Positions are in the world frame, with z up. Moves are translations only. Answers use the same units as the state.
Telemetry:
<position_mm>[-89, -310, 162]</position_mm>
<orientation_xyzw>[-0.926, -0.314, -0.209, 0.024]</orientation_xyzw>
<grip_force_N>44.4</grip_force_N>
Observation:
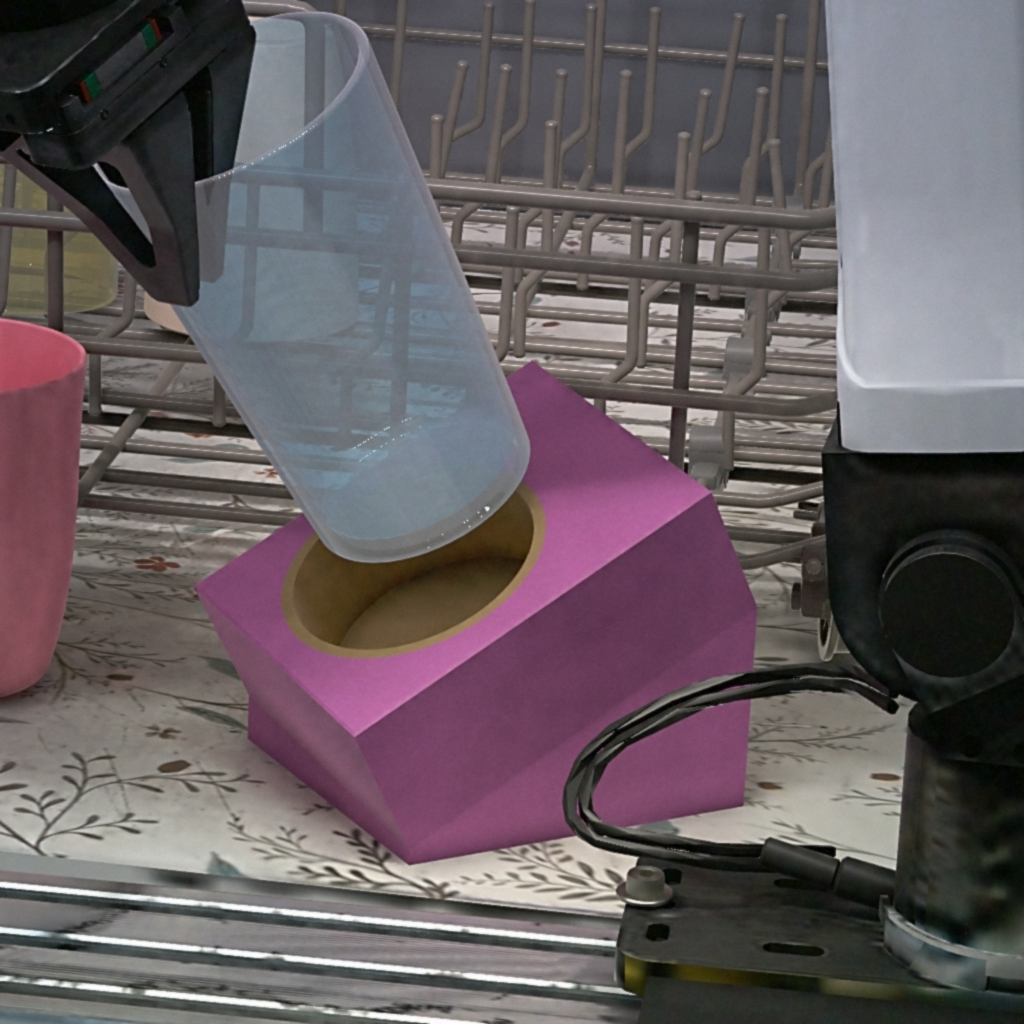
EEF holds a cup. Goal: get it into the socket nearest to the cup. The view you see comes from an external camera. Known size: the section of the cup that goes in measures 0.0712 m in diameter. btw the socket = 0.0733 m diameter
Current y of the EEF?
-310 mm

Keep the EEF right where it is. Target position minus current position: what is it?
[0, 0, 0]
